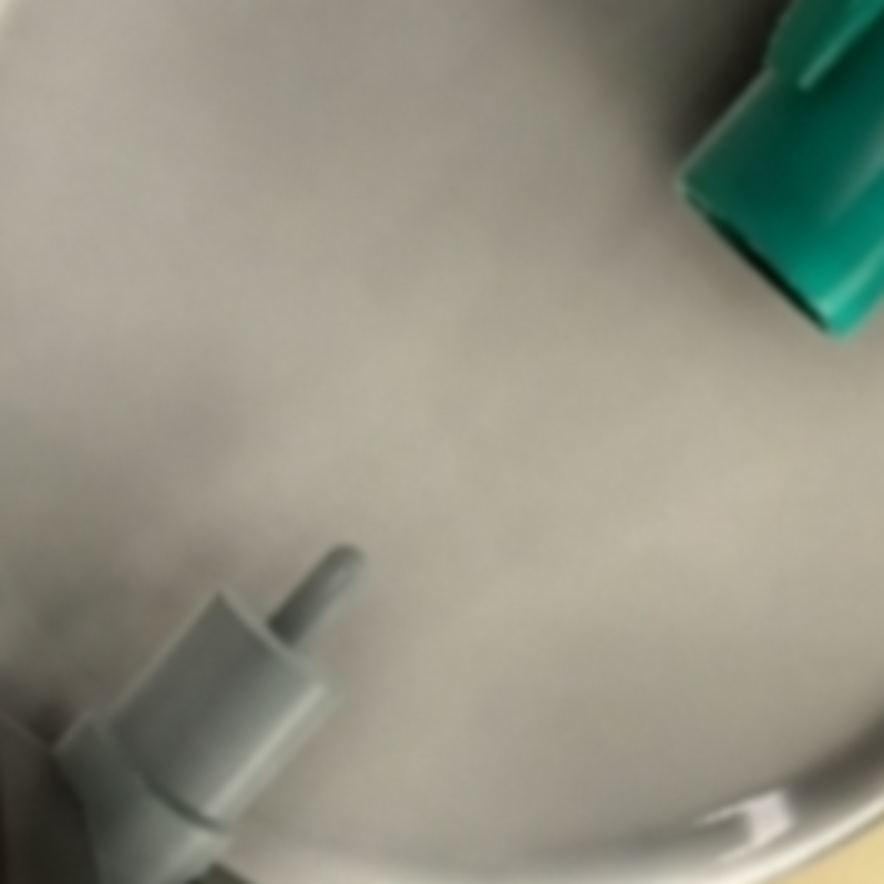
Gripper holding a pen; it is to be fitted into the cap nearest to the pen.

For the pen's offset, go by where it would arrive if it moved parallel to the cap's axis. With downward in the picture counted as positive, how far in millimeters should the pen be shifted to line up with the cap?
+4.8 mm
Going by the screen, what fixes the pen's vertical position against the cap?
Bring it lower
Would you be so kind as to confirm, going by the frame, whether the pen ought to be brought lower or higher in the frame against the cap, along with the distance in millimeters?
Lower, 4.8 mm
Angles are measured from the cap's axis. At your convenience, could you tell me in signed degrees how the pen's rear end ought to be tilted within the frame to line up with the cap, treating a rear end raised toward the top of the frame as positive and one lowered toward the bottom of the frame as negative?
+4°
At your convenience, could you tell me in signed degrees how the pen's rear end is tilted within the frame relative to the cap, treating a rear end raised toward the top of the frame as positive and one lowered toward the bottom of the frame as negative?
-4°
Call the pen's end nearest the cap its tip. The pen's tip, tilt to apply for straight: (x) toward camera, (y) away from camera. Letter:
x
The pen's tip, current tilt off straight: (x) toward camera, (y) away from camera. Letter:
y
